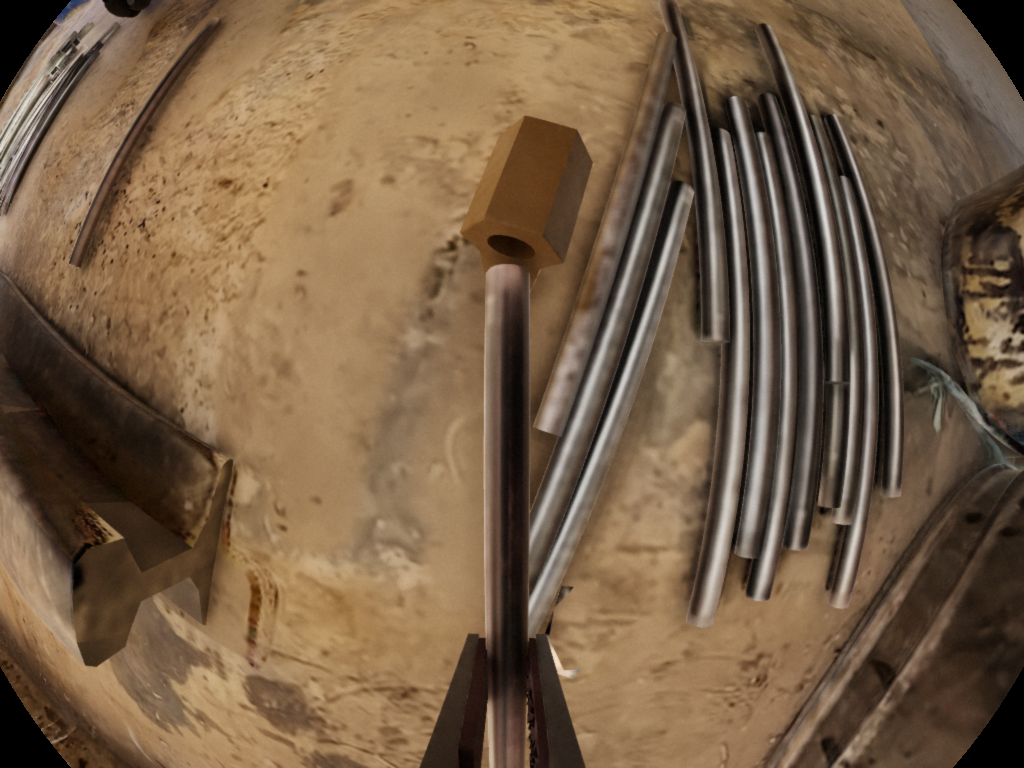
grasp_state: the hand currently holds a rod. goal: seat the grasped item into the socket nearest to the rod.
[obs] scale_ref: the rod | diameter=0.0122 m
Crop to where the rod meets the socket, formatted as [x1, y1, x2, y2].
[370, 200, 600, 430]
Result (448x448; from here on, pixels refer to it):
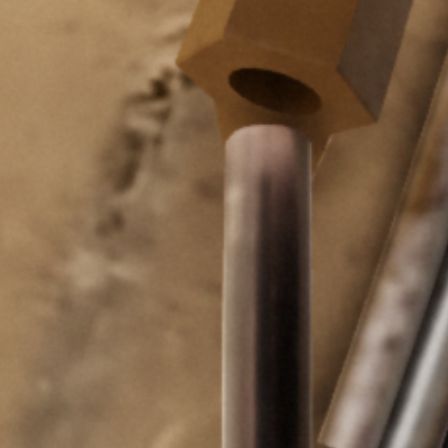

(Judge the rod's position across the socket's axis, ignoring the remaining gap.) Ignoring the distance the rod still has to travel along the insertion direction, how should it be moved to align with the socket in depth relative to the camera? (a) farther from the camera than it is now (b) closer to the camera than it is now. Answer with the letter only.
b

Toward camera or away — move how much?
9.1 mm toward the camera.

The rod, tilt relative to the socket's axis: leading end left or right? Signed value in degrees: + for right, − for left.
-17

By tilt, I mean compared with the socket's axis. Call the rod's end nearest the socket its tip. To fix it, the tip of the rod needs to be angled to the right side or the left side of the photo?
It needs to be angled to the right side.
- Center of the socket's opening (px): (275, 92)
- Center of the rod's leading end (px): (268, 138)
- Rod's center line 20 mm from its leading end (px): (267, 272)
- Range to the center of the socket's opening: 10.8 cm
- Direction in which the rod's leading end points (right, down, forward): [0.00, -1.00, 0.09]
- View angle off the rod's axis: 69°
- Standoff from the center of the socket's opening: 3.4 mm
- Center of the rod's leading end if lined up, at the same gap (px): (267, 114)
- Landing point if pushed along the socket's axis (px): (275, 117)
